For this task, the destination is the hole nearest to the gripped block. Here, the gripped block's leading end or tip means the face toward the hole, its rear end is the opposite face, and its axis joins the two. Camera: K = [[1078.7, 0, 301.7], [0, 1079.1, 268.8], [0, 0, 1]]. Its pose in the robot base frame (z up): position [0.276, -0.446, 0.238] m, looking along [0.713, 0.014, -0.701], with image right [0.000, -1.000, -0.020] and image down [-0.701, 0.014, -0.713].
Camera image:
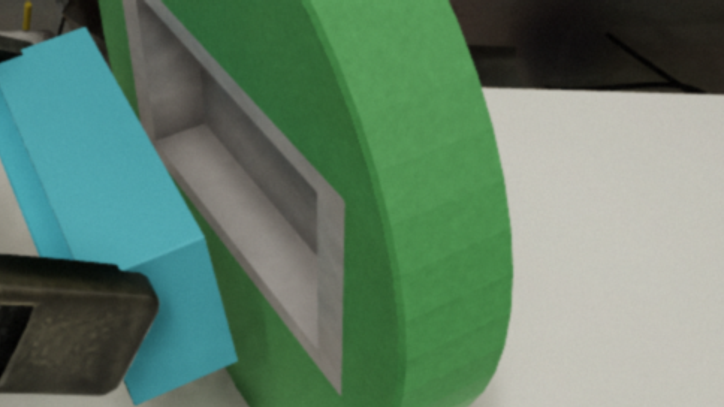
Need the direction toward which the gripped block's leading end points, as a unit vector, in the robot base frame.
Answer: [0.41, -0.91, 0.12]
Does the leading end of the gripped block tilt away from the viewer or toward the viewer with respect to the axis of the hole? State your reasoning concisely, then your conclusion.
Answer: If it were straight, the gripped block would be seen about 75° from end-on
It's seen about 84° from end-on
Its rear end leans 84 - 75 = 9° away from the viewer, so its leading end points toward the viewer
Final answer: Toward
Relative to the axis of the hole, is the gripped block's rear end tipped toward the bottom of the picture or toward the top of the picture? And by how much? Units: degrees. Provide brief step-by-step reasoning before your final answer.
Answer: Leading end at (158, 186)
20 mm back along its center line: (53, 227)
If it were straight, that would be at (53, 224)
The difference has a component of 2.5 px toward the bottom of the picture
At about 5.73 px/mm, that's 2.5 / 5.73 = 0.4 mm
Its rear end leans asin(0.4 / 20) = 1° that way, so its leading end points toward the top of the picture
Final answer: Down, 1°
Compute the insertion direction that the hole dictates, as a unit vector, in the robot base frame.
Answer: [0.50, -0.87, 0.00]
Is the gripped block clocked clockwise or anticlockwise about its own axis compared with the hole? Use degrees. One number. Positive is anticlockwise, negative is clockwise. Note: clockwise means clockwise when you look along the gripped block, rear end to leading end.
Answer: 0
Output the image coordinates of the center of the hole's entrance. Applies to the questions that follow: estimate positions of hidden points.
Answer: (222, 162)
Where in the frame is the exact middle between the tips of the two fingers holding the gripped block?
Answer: (103, 203)
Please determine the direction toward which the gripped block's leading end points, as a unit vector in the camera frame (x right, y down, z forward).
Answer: [0.90, -0.38, 0.20]
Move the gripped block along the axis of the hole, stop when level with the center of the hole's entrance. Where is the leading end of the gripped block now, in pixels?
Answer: (222, 162)
